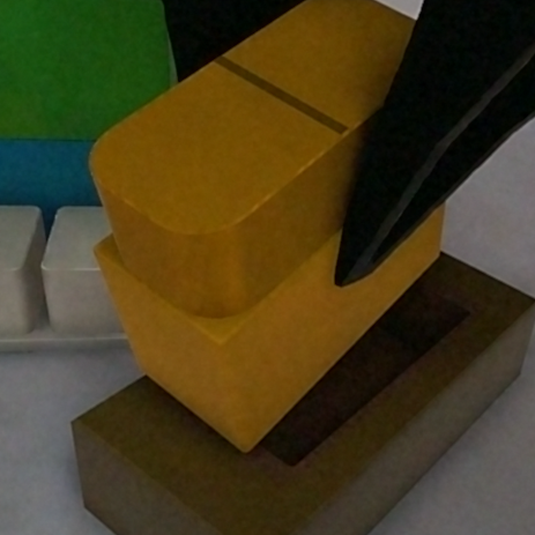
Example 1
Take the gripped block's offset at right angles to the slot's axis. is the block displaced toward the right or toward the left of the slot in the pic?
toward the left

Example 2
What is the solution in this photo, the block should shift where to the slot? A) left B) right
B

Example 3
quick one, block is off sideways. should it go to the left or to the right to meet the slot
to the right

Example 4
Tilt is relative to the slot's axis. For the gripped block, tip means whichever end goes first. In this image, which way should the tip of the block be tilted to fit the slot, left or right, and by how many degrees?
Left, 5 degrees

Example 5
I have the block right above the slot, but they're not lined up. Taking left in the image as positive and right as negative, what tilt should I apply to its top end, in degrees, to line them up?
-5°

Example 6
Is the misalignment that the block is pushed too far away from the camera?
No

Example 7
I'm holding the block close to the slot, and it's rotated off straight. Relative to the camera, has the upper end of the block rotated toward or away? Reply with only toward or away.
toward

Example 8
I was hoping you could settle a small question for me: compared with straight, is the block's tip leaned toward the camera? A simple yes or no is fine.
No

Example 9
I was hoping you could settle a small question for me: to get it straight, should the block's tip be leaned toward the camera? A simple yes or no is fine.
Yes
